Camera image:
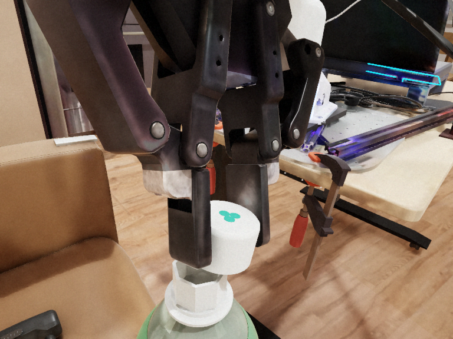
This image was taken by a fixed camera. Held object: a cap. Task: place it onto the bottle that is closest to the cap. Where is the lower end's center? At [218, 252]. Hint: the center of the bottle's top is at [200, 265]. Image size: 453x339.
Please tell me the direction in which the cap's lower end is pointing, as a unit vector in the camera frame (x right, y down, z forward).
[-0.21, 0.92, 0.34]

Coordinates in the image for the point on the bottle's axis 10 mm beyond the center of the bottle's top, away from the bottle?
[200, 248]

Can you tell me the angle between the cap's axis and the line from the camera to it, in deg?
55.7 degrees

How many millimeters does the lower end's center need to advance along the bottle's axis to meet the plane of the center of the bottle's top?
4 mm

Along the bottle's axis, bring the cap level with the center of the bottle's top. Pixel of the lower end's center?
[218, 258]

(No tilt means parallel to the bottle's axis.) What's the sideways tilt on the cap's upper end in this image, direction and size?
Right, 9.6°

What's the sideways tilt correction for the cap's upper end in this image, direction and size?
Left, 9.6°

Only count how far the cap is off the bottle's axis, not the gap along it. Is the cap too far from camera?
Yes

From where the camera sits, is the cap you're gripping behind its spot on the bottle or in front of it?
Behind

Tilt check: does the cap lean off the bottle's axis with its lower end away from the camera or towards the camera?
Towards

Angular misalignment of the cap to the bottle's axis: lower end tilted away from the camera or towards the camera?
Towards
